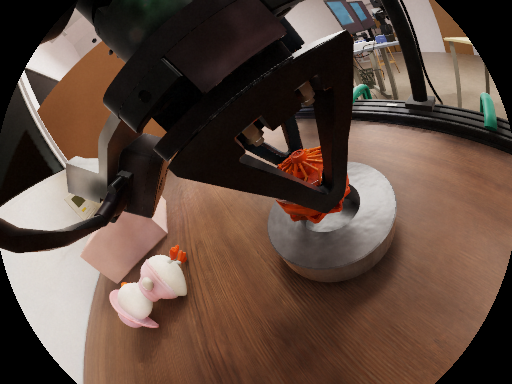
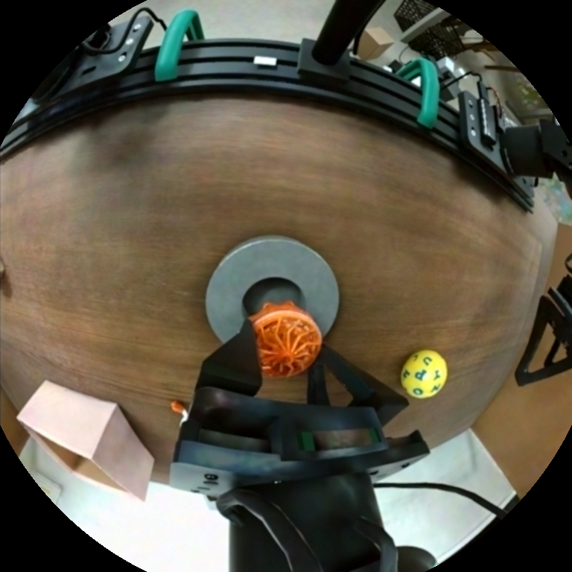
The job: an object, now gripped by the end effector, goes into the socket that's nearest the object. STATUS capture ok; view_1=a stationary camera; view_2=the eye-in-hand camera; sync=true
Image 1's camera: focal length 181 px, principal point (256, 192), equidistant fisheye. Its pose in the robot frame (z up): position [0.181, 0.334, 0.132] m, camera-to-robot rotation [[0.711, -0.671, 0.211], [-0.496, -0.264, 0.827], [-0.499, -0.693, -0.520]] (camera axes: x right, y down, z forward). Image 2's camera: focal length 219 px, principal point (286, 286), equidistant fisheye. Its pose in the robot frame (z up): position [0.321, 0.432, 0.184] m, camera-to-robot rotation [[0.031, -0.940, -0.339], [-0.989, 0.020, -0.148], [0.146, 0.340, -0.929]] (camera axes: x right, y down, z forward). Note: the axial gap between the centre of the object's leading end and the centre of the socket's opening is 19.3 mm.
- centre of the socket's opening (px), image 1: (327, 203)
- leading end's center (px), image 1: (315, 196)
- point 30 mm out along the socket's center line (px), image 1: (316, 175)
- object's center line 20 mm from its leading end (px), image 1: (306, 174)
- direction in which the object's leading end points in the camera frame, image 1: [0.48, 0.71, 0.52]
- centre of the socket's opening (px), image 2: (274, 308)
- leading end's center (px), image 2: (279, 330)
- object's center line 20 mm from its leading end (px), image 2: (282, 345)
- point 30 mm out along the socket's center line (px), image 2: (278, 327)
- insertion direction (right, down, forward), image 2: [-0.15, -0.34, 0.93]
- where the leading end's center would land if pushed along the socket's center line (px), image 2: (276, 318)
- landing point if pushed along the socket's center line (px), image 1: (322, 213)
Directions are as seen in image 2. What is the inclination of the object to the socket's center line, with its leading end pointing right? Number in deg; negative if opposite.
0
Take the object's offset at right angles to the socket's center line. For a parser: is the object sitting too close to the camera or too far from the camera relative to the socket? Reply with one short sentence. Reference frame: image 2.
It is too far from the camera.
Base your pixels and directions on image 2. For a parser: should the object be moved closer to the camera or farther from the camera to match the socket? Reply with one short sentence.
It should be moved closer to the camera.
